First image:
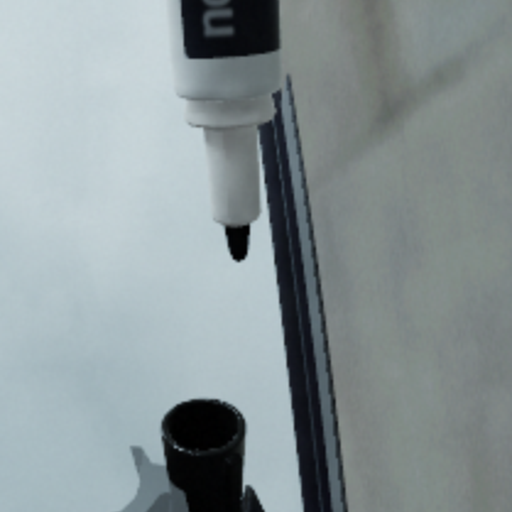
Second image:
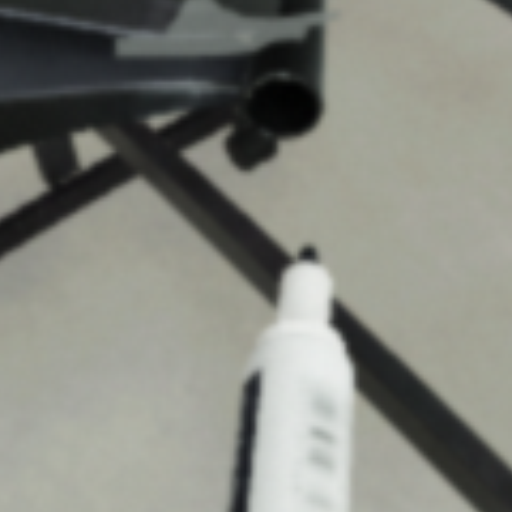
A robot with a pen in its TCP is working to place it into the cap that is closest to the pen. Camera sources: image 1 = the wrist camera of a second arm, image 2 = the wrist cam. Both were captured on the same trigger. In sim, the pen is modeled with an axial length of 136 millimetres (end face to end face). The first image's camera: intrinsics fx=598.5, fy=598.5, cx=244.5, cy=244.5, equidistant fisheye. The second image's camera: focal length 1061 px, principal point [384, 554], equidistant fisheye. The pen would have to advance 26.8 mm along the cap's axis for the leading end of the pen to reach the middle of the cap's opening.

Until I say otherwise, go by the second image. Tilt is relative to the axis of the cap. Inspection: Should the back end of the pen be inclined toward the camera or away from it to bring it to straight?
The back end should be inclined 4° away from the camera.
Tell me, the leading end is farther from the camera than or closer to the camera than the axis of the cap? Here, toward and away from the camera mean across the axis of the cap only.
farther
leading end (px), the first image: [239, 260]
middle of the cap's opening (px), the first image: [203, 424]
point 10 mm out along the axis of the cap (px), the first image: [201, 378]
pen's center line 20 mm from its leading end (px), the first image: [231, 134]
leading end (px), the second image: [309, 247]
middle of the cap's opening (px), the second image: [280, 107]
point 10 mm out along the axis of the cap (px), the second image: [276, 143]
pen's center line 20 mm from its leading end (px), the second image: [301, 337]
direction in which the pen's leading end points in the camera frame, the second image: [0.00, -0.83, 0.55]
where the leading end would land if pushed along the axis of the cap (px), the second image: [317, 141]
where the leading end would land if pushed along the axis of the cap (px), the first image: [237, 395]
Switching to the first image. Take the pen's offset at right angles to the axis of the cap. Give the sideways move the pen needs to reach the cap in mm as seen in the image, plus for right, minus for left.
-5.9 mm
